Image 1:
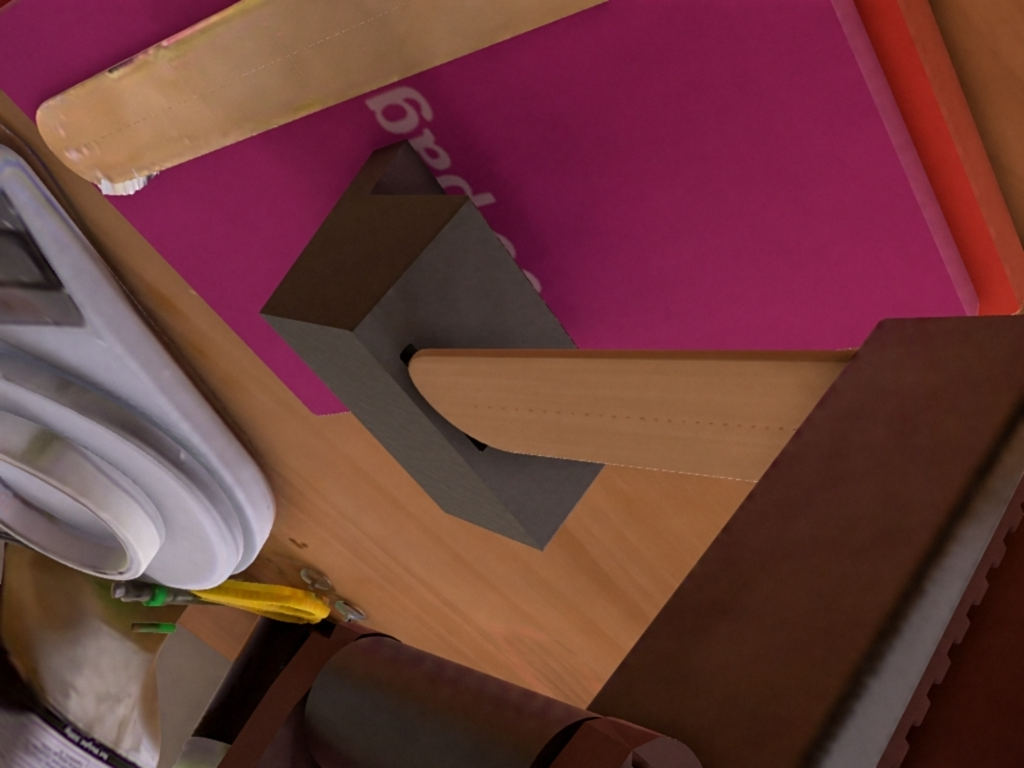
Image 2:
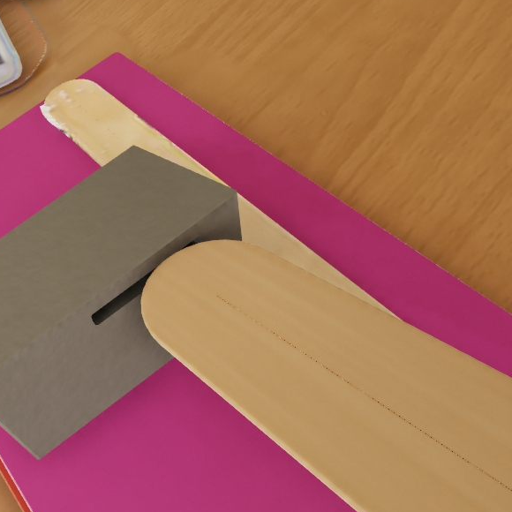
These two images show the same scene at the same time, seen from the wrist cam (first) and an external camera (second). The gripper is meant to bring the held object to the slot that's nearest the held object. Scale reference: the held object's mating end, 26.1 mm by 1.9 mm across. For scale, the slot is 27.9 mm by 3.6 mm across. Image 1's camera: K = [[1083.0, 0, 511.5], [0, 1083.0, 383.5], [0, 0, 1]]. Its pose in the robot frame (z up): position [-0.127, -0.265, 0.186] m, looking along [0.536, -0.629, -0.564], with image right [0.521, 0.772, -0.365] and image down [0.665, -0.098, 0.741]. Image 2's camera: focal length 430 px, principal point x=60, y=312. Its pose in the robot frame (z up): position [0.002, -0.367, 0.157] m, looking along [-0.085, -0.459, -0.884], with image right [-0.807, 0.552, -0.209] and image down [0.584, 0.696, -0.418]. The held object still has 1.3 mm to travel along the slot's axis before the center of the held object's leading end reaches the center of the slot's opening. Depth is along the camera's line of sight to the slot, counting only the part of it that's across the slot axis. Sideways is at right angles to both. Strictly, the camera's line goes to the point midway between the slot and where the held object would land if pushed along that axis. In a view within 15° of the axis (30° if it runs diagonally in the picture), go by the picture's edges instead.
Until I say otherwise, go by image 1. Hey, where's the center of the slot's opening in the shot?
x=447, y=399

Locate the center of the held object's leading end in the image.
x=430, y=398

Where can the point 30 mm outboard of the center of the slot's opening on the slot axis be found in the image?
x=551, y=426

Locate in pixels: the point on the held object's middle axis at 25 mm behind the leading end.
x=517, y=405

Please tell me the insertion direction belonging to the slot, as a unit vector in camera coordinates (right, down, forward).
[-0.62, -0.14, 0.77]

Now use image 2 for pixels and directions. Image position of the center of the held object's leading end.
x=164, y=262

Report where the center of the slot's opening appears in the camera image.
x=148, y=280

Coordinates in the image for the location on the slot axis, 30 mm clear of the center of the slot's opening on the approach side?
x=267, y=375

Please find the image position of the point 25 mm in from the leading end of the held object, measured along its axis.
x=274, y=337

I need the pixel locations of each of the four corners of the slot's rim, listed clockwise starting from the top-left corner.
x=90, y=315, x=200, y=234, x=203, y=247, x=95, y=326

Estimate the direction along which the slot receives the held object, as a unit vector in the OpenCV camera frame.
[-0.46, -0.53, 0.71]

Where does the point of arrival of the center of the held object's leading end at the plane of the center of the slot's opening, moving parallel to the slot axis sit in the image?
x=160, y=259

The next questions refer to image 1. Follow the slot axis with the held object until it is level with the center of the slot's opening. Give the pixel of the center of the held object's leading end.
x=425, y=397

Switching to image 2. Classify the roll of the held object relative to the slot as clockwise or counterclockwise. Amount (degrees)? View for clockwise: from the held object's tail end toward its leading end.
0.4° counterclockwise

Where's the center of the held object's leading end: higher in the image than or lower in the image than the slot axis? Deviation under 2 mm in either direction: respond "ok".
Higher

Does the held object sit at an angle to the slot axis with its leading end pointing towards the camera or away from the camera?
Towards

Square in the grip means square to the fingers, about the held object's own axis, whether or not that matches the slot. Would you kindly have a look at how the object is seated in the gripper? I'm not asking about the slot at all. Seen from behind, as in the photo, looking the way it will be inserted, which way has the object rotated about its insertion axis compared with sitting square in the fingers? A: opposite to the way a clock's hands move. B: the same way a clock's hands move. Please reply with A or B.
A
